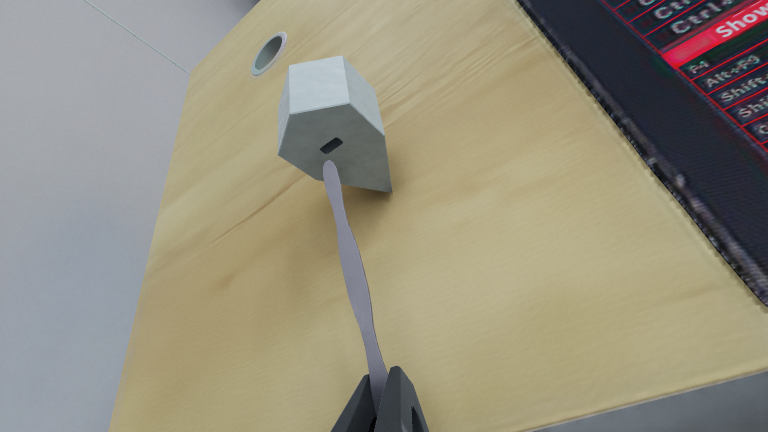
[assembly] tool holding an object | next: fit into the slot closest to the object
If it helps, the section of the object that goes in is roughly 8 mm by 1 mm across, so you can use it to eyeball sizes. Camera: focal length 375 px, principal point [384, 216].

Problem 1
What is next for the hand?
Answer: Swing the object's back end 7 degrees to the left and 9 degrees toward the viewer, pivoting on its leading end. Twist it 9 degrees anticlockwise, as seen from its back end. Shift the object 2.8 mm to the right and 8.6 mm away from the viewer. Then push it straight in.

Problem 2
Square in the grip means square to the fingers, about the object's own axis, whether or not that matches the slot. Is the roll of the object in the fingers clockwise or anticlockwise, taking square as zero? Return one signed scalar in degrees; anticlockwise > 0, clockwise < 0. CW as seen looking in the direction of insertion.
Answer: 2

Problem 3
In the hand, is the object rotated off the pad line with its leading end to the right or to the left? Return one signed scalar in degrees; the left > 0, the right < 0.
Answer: 0
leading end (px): [327, 160]
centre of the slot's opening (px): [331, 145]
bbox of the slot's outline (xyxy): [318, 136, 344, 154]
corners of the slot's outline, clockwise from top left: [318, 149], [336, 136], [344, 142], [326, 154]
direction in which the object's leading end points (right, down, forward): [-0.26, -0.88, 0.41]
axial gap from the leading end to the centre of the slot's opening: 18.9 mm
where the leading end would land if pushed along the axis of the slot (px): [324, 134]
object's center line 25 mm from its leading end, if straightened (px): [330, 201]
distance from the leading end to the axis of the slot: 9.0 mm
